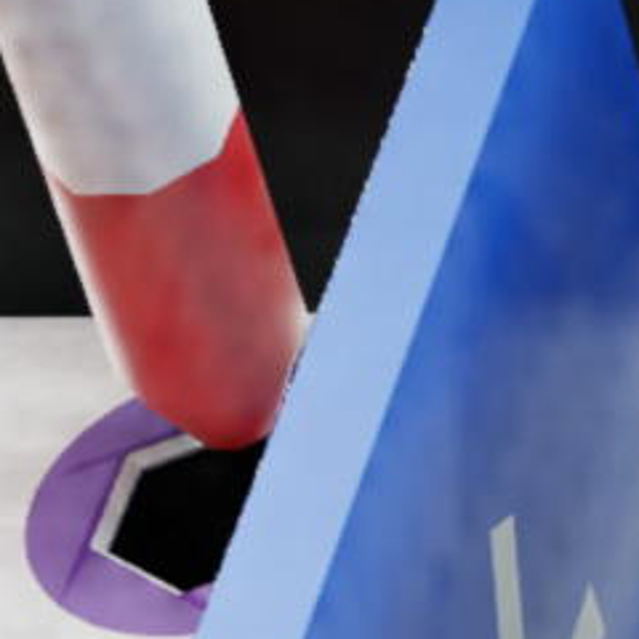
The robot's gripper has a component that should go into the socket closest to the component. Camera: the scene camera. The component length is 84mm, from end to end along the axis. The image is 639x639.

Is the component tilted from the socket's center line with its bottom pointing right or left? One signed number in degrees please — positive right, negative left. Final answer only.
-1
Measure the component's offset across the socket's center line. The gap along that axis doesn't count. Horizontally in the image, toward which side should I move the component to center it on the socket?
The left.
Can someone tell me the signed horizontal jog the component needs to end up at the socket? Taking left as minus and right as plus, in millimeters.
-3.8 mm
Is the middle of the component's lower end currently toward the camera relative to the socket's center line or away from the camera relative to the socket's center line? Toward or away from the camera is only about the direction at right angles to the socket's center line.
away
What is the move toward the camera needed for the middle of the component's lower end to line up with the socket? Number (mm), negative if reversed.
4.4
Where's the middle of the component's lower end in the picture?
[237, 423]
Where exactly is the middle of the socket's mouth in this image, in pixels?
[215, 496]
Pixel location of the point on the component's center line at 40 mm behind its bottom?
[112, 54]
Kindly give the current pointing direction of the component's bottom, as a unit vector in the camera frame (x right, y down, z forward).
[0.26, 0.75, 0.61]
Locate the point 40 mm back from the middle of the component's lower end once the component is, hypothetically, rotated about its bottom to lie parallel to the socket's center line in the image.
[107, 55]
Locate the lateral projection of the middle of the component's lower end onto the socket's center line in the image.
[205, 470]
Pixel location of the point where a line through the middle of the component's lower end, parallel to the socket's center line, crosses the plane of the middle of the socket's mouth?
[246, 449]
